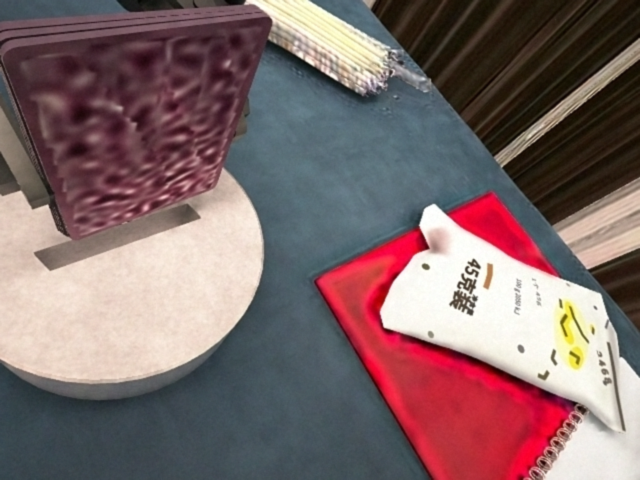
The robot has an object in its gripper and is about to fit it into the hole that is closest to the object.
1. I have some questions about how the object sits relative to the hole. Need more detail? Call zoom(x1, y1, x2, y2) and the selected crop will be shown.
zoom(0, 0, 390, 390)
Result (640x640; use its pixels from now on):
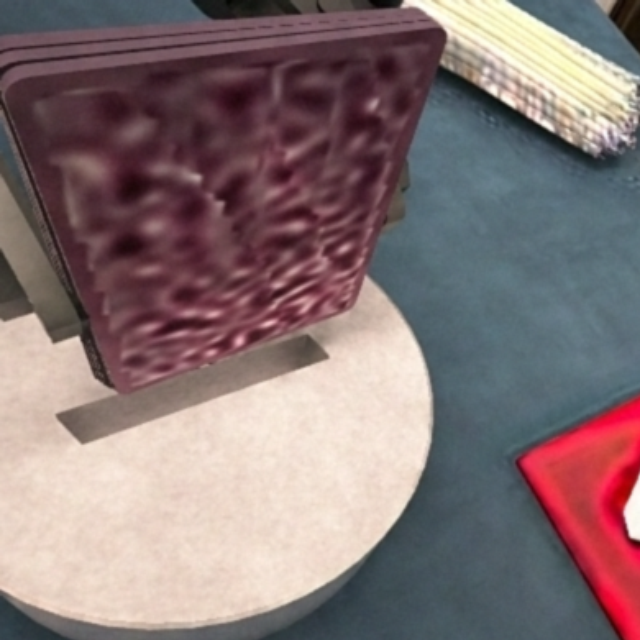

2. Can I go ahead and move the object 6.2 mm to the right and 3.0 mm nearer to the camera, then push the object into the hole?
No. That move goes the wrong way. Tilt the object's back end 5.4° further from the camera, pivoting on its lower end. Roll it 2.1° clockwise, as seen from its back end. Shift the object 6.2 mm to the left and 3.0 mm nearer to the camera. Then slide it straight in.

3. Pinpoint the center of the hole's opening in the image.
(207, 383)

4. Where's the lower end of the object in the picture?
(235, 343)

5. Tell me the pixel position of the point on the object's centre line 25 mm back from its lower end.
(238, 292)

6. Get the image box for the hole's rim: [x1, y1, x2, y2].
[55, 335, 330, 441]

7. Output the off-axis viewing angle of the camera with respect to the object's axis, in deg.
26.4°

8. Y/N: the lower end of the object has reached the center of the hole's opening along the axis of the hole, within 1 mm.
no

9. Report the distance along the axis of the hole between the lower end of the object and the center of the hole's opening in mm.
15.8 mm

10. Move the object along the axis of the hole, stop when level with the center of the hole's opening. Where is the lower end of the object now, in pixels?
(233, 374)
